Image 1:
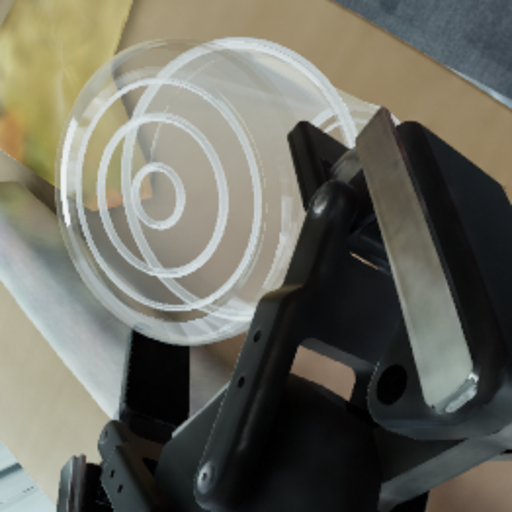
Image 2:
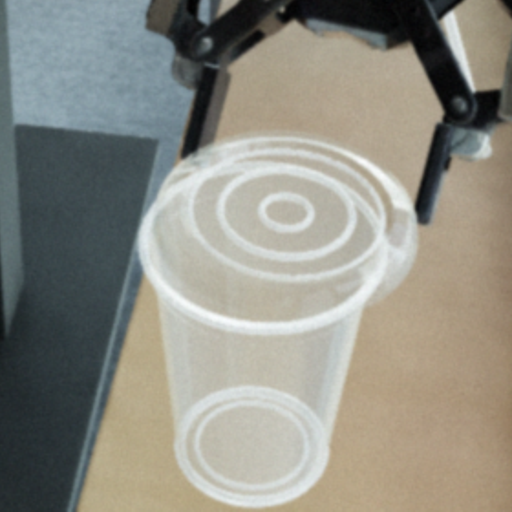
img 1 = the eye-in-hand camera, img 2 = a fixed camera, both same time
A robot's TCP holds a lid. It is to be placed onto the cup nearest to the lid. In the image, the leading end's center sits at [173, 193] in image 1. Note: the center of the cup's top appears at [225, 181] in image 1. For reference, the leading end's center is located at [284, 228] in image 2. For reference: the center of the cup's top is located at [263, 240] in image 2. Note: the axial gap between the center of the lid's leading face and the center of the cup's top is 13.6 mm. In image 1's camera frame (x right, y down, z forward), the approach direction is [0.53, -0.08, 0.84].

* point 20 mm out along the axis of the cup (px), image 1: [188, 185]
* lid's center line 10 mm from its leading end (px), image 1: [153, 196]
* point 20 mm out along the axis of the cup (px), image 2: [265, 200]
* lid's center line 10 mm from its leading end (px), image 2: [286, 208]
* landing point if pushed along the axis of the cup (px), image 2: [282, 256]
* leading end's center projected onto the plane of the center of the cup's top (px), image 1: [198, 189]
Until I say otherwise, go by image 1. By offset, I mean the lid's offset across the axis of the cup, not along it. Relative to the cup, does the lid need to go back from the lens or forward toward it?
Forward toward the lens, 11.0 mm.
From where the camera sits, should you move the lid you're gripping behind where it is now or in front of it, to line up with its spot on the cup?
In front
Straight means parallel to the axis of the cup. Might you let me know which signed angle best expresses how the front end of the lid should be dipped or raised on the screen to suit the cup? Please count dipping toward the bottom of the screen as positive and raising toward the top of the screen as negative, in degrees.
+1.6°
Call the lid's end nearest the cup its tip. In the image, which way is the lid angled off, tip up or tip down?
Tip up
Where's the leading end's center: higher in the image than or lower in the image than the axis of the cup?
lower
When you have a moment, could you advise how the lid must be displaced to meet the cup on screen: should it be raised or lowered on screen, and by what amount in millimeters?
Raised, 1.8 mm
